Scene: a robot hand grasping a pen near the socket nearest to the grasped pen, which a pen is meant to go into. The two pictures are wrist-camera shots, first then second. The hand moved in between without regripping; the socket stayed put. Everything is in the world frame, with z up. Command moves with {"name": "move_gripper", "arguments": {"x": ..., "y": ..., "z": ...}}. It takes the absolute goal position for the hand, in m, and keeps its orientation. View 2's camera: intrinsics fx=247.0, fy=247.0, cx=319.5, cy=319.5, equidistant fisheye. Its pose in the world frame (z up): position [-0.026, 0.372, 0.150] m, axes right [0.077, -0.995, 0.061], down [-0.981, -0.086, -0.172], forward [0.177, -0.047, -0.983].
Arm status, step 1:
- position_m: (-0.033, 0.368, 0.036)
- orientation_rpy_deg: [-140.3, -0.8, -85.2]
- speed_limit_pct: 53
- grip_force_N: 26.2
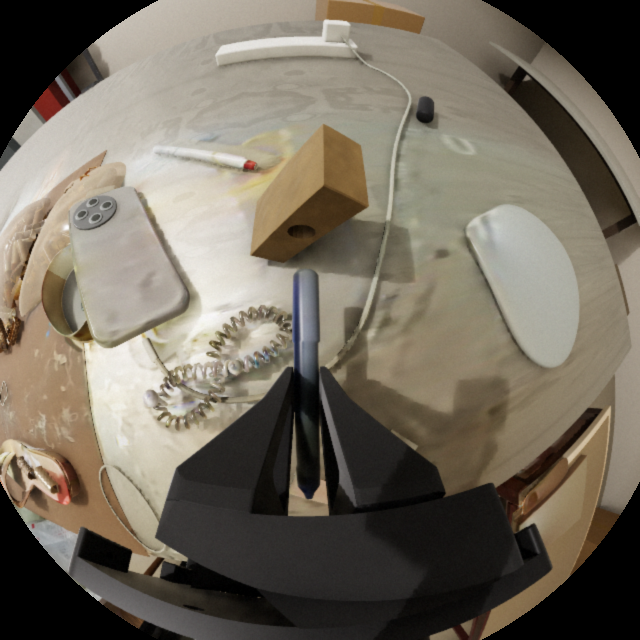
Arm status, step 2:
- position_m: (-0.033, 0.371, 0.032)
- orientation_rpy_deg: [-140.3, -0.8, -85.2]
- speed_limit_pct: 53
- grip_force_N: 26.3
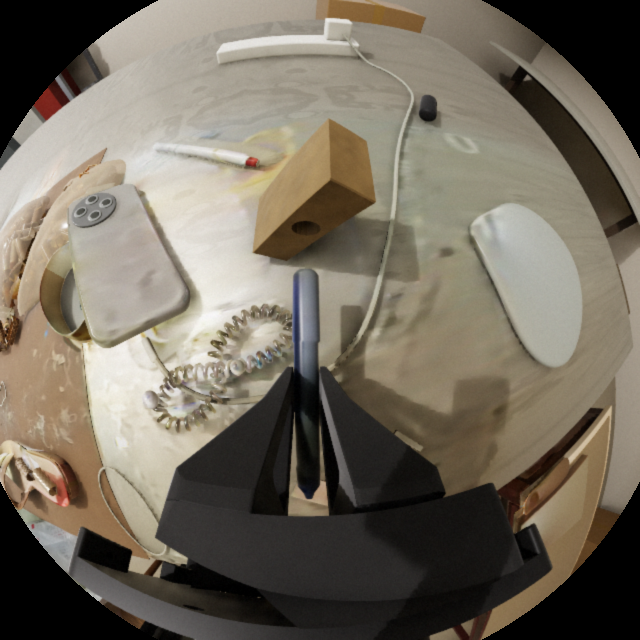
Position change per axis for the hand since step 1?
(0.000, 0.003, -0.004)

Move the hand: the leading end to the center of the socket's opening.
{"name": "move_gripper", "arguments": {"x": -0.009, "y": 0.373, "z": 0.034}}
